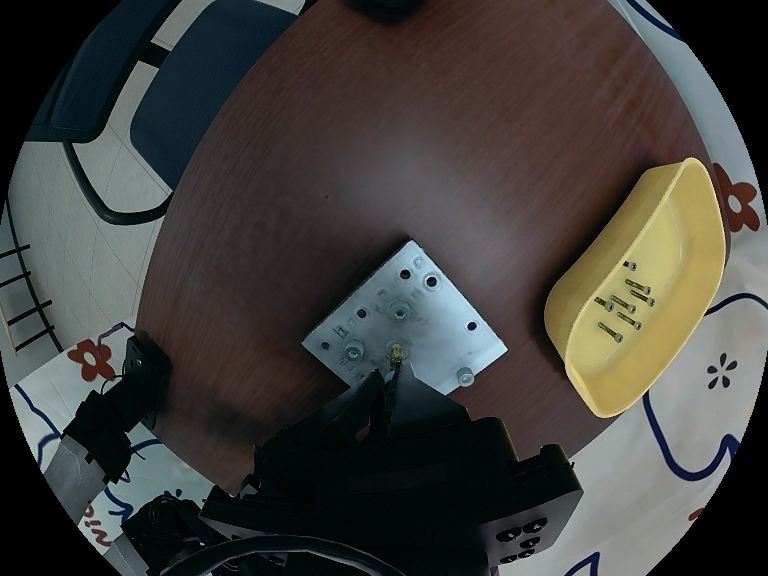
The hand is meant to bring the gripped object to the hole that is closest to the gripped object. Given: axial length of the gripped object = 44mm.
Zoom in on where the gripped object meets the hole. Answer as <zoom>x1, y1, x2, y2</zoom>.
<zoom>340, 290, 440, 390</zoom>
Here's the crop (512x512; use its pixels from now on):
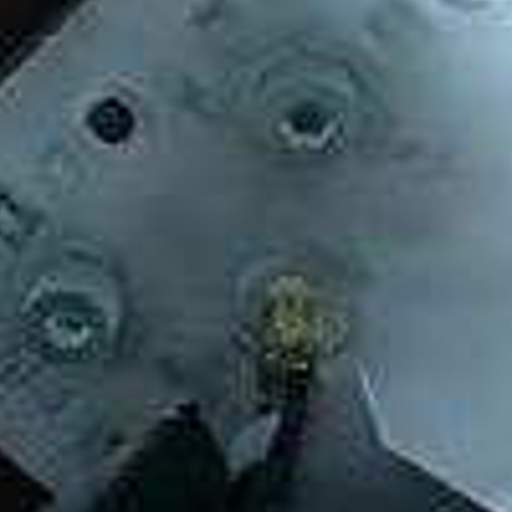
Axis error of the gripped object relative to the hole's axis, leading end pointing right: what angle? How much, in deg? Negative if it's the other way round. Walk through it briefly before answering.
Leading end at (290, 298)
20 mm back along its center line: (288, 381)
If it were straight, that would be at (286, 382)
The difference has a component of 2.1 px right
At about 8.44 px/mm, that's 2.1 / 8.44 = 0.2 mm
Its rear end leans asin(0.2 / 20) = 1° that way, so its leading end points left
Answer: -1
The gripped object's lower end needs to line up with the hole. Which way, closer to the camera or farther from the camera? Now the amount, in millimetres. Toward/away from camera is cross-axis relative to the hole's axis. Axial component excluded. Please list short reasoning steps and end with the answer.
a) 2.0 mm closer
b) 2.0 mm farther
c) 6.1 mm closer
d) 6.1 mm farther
Leading end at (290, 298), hole at (292, 301)
Gap along the axis ≈ 9.4 mm
Pushed straight in, it lands at (292, 263)
Its miss has a component of 37.7 px closer to the camera
Scale that way ≈ 6.22 px/mm
Offset = 37.7 / 6.22 = 6.1 mm
Answer: d
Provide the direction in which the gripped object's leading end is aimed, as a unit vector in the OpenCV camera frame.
[0.05, -0.30, 0.95]
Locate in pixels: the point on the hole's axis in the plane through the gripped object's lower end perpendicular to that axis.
(290, 336)
